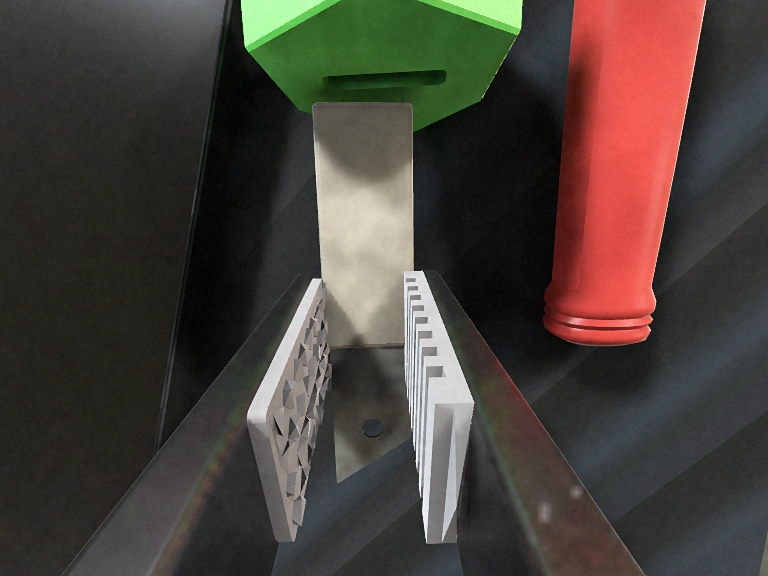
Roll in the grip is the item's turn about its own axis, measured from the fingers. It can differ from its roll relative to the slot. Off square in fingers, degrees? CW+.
+3°
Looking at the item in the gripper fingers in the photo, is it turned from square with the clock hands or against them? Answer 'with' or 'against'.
with
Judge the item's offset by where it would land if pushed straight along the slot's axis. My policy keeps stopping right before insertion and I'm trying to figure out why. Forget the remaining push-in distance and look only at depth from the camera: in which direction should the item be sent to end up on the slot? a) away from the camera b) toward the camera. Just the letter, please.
b
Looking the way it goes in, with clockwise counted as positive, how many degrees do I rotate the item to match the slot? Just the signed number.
-8
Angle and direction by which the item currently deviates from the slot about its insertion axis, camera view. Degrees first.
8° clockwise
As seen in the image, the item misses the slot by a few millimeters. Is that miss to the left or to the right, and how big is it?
To the left, 4 mm
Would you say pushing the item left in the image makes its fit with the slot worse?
Yes
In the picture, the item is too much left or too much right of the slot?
Too much left
